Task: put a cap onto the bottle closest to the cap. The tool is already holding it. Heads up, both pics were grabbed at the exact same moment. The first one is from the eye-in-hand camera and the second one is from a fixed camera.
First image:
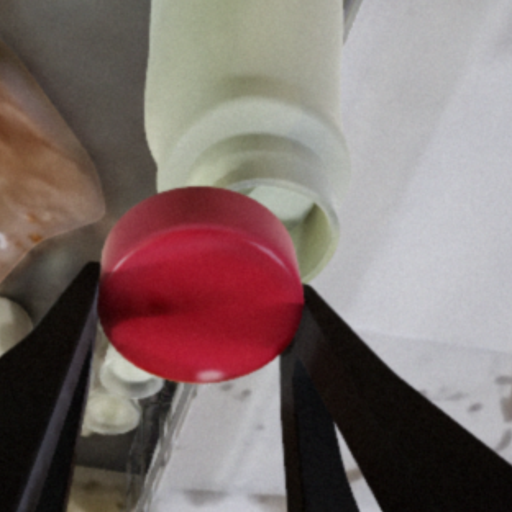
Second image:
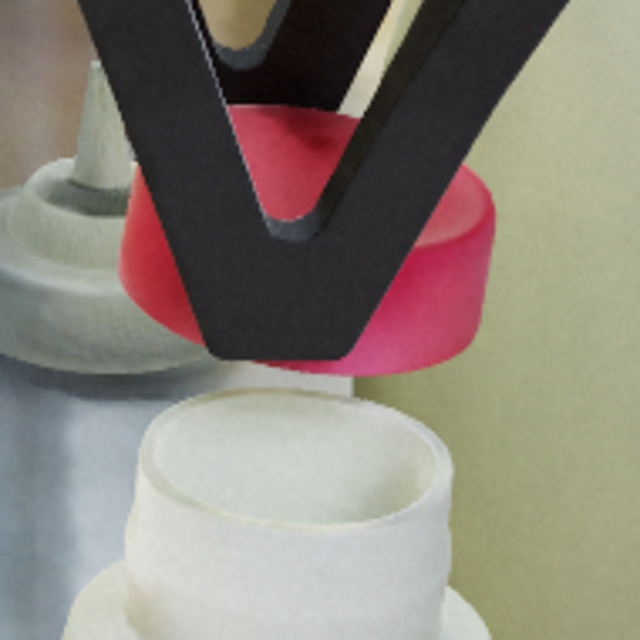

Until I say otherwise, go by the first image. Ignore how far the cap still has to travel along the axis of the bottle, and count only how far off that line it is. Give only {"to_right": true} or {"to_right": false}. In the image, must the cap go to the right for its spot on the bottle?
{"to_right": true}

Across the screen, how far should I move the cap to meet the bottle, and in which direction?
13 mm to the right

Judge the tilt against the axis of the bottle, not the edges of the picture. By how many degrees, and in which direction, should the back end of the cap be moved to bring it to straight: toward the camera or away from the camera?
5°, away from the camera

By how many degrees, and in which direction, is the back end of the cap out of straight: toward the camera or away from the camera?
5°, toward the camera

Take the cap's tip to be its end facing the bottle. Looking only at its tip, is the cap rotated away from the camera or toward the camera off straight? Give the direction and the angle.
Away from the camera, 5°

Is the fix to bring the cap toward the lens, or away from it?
Away from the lens, 4 mm.

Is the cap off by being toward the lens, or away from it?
Toward the lens, 4 mm.

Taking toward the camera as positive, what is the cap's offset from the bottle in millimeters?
4 mm
